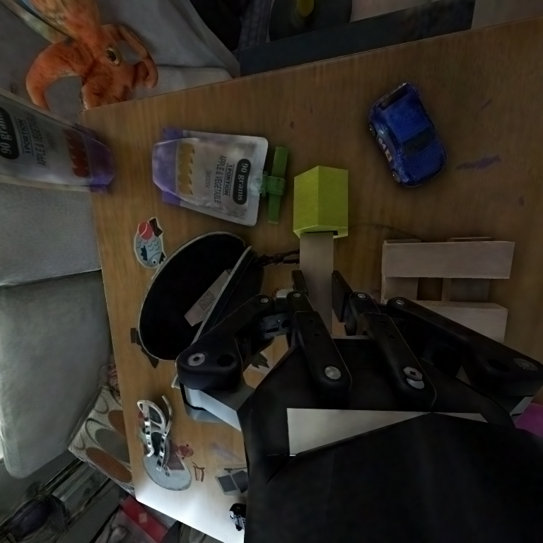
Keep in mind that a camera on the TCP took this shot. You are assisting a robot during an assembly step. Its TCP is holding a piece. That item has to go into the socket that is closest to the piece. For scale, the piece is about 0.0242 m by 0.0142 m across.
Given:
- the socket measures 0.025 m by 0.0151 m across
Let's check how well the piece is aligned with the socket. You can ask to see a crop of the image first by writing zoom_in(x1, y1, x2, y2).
zoom_in(240, 200, 360, 320)
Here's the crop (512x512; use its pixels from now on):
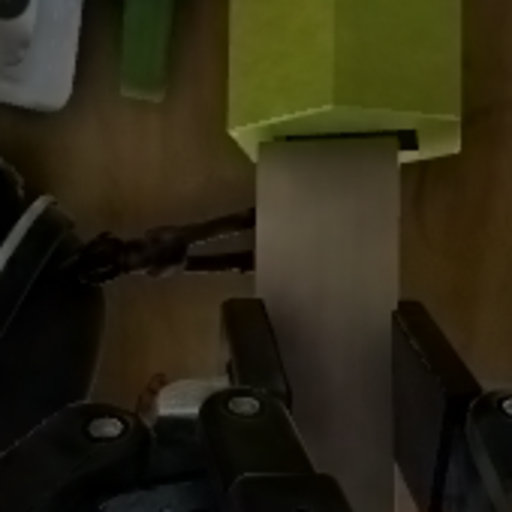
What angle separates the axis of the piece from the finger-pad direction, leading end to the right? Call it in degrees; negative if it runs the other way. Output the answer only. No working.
0
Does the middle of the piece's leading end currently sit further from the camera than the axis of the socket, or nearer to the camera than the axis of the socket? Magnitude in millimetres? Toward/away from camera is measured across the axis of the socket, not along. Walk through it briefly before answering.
Leading end at (329, 147), socket at (346, 143)
Gap along the axis ≈ 1.4 mm
Pushed straight in, it lands at (329, 140)
Its miss has a component of 3.5 px nearer to the camera
Scale that way ≈ 1.41 px/mm
Offset = 3.5 / 1.41 = 2.5 mm
=> nearer, 2.5 mm
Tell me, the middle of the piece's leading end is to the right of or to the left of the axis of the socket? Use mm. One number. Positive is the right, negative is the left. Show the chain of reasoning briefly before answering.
Leading end at (329, 147), socket at (346, 143)
Gap along the axis ≈ 1.4 mm
Pushed straight in, it lands at (329, 140)
Its miss has a component of 16.7 px to the left
Scale that way ≈ 5.61 px/mm
Offset = 16.7 / 5.61 = 3.0 mm
=> -3.0
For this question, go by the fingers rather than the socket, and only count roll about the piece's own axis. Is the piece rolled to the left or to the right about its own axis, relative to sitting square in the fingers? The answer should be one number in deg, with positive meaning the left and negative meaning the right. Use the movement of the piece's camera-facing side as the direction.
16
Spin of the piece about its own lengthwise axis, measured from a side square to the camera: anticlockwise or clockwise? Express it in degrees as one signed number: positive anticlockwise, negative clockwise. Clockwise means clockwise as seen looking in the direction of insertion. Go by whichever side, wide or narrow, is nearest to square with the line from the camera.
5
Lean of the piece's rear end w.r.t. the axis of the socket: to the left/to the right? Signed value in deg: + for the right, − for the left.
0
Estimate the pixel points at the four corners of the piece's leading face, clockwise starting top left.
(257, 141), (398, 135), (399, 153), (268, 158)
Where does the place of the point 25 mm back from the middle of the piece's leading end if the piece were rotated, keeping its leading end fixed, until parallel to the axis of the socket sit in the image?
(327, 284)
